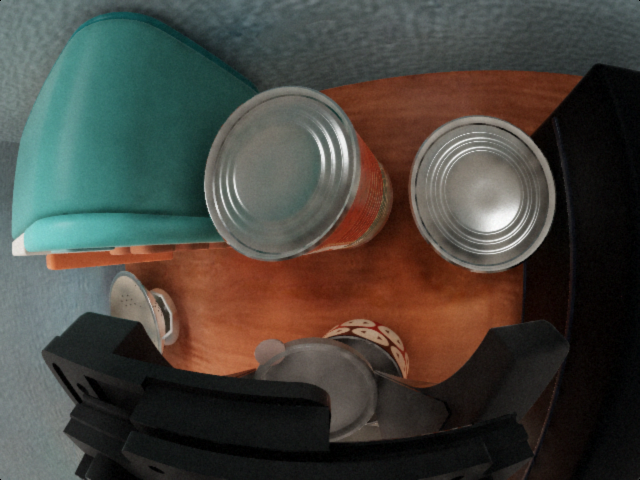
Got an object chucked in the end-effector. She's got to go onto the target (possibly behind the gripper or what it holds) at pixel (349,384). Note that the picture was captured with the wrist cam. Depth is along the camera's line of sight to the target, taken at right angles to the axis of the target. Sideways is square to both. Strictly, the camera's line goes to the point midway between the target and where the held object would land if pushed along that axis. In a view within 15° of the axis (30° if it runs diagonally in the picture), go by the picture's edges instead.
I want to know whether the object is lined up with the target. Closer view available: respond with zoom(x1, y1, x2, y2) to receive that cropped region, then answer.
zoom(230, 240, 470, 480)
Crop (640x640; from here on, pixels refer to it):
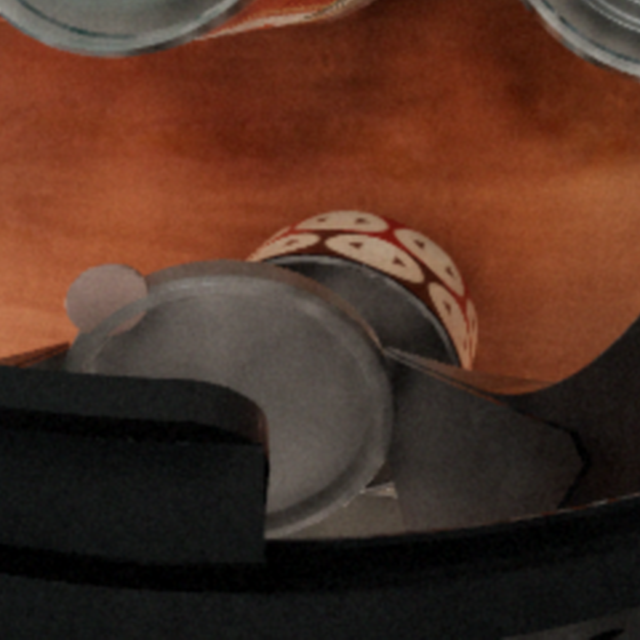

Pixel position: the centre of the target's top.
(318, 385)

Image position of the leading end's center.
(226, 402)

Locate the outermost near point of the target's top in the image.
(393, 277)

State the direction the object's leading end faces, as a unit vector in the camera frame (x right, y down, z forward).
[0.01, -0.05, 1.00]

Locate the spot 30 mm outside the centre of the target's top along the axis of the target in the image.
(270, 461)

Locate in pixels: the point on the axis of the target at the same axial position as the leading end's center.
(295, 422)

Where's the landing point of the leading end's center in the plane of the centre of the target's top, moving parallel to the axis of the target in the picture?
(254, 368)

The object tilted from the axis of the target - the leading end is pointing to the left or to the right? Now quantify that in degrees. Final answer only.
Left, 20 deg
